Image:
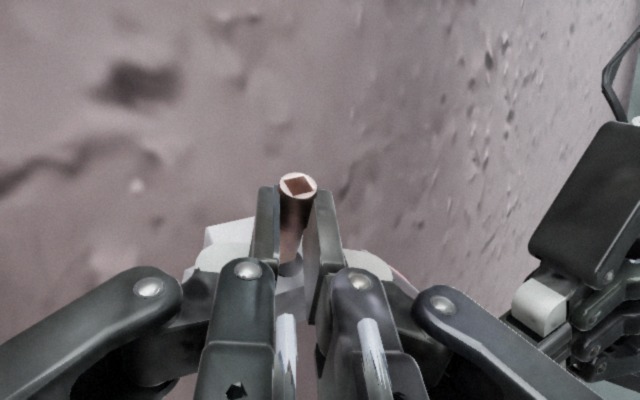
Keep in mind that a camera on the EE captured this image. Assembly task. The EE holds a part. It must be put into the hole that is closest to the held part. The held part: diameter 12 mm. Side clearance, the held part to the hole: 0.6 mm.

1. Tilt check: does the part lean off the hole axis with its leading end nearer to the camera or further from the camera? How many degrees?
Nearer, 4°
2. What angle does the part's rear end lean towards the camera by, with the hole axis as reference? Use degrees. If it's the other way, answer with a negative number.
-4
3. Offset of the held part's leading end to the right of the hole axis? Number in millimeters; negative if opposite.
-1
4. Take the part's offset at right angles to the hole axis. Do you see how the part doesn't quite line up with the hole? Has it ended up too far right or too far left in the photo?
It's ended up too far left.
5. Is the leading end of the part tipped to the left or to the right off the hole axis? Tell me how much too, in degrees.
Right, 6°
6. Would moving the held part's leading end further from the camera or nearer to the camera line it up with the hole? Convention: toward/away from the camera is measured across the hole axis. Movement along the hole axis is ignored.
Further
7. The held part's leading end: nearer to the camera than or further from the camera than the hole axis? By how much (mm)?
Nearer, 3 mm
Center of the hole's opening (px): [285, 261]
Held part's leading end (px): [283, 255]
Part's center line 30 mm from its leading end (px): [296, 194]
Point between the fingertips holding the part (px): [290, 214]
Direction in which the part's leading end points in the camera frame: [-0.19, 0.70, 0.69]
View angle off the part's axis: 38°
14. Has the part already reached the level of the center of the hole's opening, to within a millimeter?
No
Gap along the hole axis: 7 mm
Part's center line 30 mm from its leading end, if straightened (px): [304, 202]
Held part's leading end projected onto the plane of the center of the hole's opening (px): [279, 266]
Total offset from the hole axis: 3 mm
